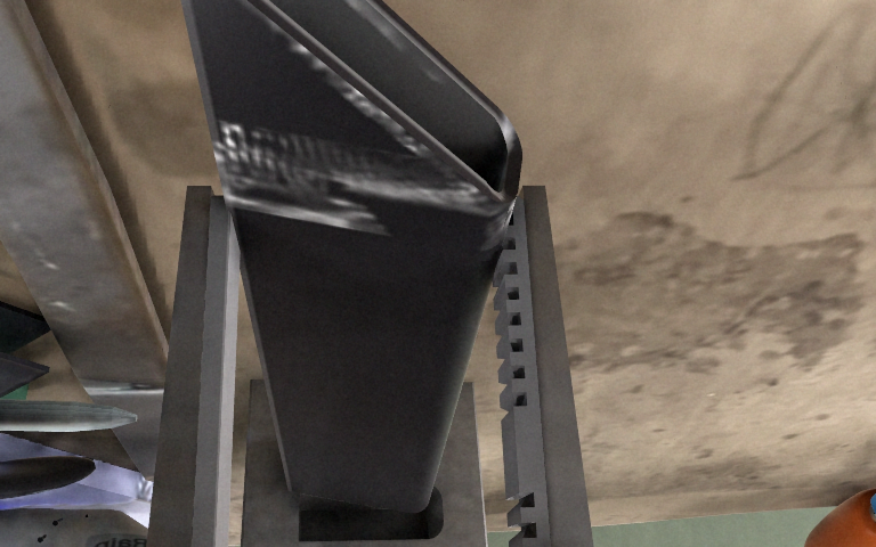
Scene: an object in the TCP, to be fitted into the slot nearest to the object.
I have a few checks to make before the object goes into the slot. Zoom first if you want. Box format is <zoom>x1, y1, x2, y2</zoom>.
<zoom>190, 167, 570, 547</zoom>
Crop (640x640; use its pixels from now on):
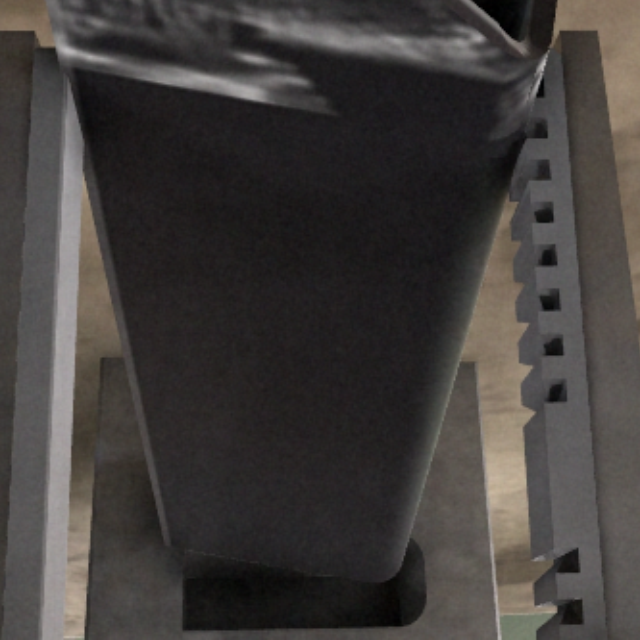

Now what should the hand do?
Tilt the object's back end 4° right, pivoting on its leading end. Twist it 12° counterclockwise, as seen from its back end. Shift the object 5.8 mm right and 8.2 mm to the near side. Then slide it straight in.

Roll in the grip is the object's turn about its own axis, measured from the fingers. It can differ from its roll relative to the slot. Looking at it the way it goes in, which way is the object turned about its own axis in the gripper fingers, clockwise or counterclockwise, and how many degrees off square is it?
12° clockwise
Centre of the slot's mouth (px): [306, 580]
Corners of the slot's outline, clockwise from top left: [184, 534], [422, 532], [428, 626], [181, 631]
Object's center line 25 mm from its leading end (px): [292, 478]
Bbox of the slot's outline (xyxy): [181, 532, 428, 631]
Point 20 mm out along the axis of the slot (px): [317, 547]
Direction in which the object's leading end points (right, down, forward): [-0.09, 0.51, 0.86]
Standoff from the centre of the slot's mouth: 2.5 mm
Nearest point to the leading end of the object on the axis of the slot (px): [307, 576]
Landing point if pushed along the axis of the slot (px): [289, 527]
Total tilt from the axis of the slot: 4°
